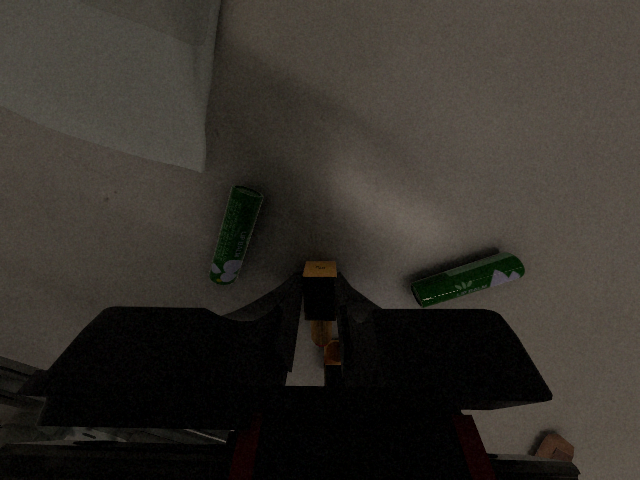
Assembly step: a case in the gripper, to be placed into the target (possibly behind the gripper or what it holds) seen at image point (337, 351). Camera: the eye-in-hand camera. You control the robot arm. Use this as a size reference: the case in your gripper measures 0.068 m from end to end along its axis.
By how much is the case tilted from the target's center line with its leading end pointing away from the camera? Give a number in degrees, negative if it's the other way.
1
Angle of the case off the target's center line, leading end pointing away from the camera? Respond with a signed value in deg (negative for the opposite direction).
1
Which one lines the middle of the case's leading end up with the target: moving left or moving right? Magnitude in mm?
right, 13.3 mm
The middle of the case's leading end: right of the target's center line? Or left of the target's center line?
left
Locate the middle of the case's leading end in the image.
(321, 340)
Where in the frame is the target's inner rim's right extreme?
(349, 351)
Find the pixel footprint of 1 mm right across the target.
1.2
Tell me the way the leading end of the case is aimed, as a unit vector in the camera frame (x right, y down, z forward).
[0.02, 0.94, 0.35]
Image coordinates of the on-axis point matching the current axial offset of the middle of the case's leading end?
(337, 342)
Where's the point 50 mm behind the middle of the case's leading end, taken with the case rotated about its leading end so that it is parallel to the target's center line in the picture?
(320, 289)
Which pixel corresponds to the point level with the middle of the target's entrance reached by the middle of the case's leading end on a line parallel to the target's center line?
(321, 349)
